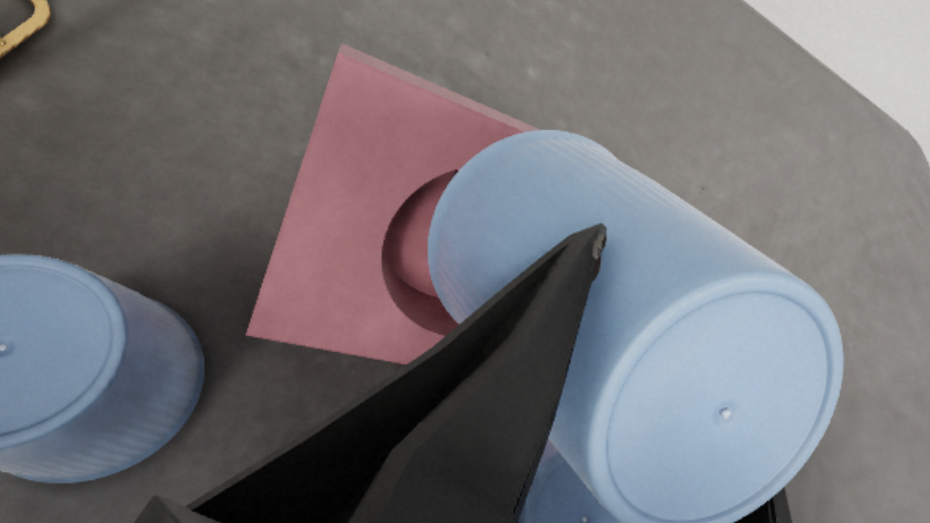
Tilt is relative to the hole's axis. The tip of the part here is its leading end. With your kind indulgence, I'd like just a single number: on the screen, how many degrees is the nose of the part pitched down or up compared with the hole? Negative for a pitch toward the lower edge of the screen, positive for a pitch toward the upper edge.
-5.9°
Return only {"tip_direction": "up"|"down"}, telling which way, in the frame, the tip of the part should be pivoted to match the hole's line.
{"tip_direction": "up"}
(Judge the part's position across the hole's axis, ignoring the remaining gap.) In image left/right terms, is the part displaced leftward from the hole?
No
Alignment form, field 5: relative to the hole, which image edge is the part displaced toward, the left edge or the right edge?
Right edge
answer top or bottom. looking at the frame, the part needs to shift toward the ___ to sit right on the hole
bottom
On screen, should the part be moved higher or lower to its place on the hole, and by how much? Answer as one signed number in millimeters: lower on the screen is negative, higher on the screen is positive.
-24.2 mm
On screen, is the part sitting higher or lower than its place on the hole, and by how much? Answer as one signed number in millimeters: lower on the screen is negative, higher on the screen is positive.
+24.2 mm
